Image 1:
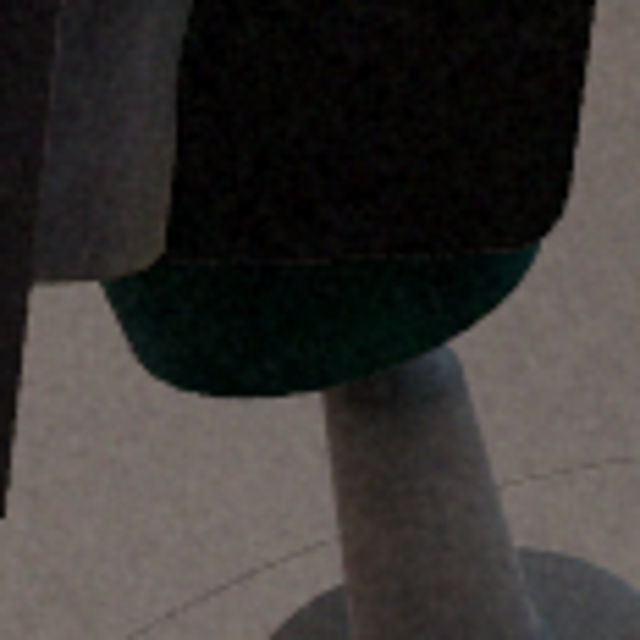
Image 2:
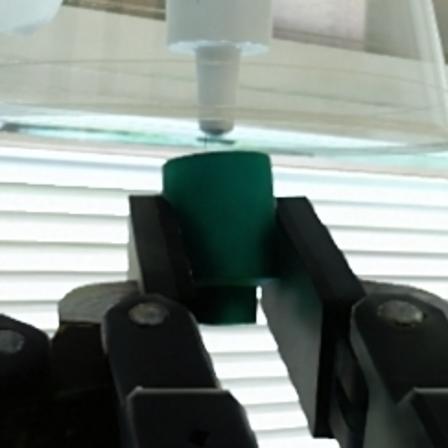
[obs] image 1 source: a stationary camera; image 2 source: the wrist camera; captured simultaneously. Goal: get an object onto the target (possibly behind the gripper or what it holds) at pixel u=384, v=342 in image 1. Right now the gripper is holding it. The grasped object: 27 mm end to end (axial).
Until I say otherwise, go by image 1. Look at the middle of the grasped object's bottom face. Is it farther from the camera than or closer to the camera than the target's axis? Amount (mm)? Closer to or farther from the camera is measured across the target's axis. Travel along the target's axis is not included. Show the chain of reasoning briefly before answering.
Image 1: leading end at (338, 290), target at (384, 342)
Image 2: leading end at (215, 158), target at (215, 138)
Let g be the gap along the axis, d the offset away from image 1's camera, and s the offset to the right in image 1
s ≈ -1.4 mm
In image 1 it looks 2.5 mm out along the axis: 0.87 g + 0.48 d = 2.5
In image 2 it looks 0.0 mm across the axis (right is positive): 0.73 d - 0.68 s = 0.0
Solving: g = 3.6 mm, d = -1.3 mm
=> Closer, 1.3 mm
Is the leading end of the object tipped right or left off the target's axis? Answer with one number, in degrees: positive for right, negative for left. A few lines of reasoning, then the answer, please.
Leading end at (338, 290)
10 mm back along its center line: (259, 95)
If it were straight, that would be at (295, 80)
The difference has a component of 39.0 px left
At about 24.37 px/mm, that's 39.0 / 24.37 = 1.6 mm
Its back end leans asin(1.6 / 10) = 9° that way, so its leading end points right
=> 9
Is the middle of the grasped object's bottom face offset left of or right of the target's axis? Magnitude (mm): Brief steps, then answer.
Leading end at (338, 290), target at (384, 342)
Gap along the axis ≈ 3.6 mm
Pushed straight on, it lands at (353, 364)
Its miss has a component of 34.3 px left
Scale that way ≈ 23.91 px/mm
Offset = 34.3 / 23.91 = 1.4 mm
=> Left, 1.4 mm
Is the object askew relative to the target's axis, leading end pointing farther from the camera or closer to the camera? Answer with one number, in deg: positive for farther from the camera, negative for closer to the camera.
2
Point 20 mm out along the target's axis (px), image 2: (212, 256)
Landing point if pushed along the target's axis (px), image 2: (215, 137)
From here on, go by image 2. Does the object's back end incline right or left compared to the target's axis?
Right
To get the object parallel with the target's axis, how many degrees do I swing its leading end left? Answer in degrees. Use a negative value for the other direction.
-5
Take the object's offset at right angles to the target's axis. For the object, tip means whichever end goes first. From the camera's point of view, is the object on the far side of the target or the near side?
The near side
